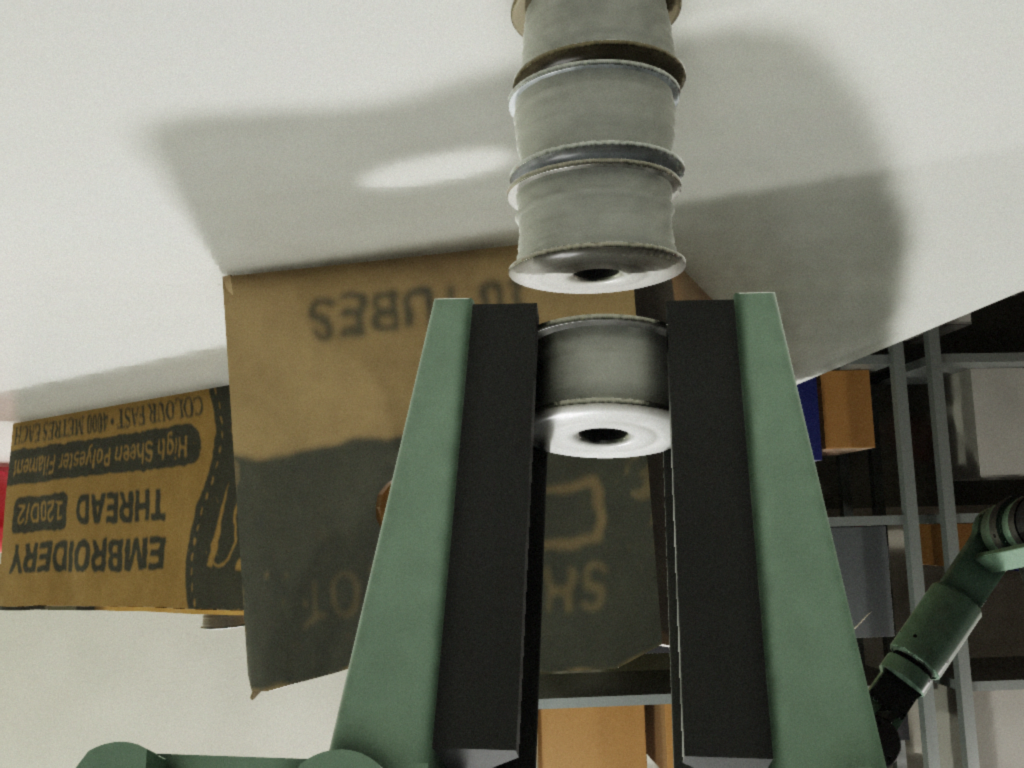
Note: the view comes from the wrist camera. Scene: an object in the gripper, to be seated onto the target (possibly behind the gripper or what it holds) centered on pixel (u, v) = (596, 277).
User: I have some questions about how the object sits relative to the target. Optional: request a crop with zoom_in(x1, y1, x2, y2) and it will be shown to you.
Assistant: zoom_in(420, 150, 750, 480)
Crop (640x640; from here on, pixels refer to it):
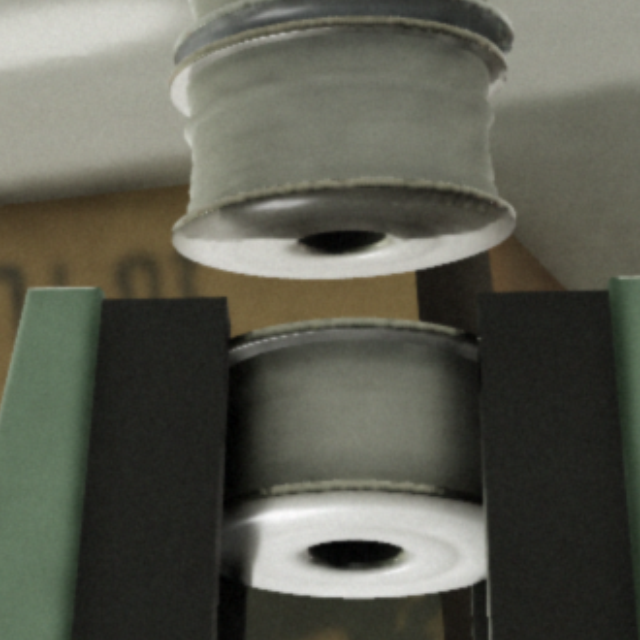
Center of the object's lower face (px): [355, 378]
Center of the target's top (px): [343, 246]
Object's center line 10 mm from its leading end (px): [355, 529]
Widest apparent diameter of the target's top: 343 px
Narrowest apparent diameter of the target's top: 87 px
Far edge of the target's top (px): [345, 286]
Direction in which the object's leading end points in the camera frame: [0.03, -0.94, 0.34]
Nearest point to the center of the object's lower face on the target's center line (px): [348, 380]
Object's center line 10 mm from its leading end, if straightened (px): [361, 535]
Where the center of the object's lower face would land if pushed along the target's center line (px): [349, 244]
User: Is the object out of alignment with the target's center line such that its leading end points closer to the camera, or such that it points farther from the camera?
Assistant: Farther
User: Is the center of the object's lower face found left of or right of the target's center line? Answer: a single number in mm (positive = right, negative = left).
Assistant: 0.4
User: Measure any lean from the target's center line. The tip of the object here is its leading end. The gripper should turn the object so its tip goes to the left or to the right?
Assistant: So the tip goes to the left.
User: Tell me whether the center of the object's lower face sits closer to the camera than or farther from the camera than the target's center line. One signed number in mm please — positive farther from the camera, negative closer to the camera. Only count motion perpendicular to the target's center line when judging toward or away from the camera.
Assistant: -0.6
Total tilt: 12 deg
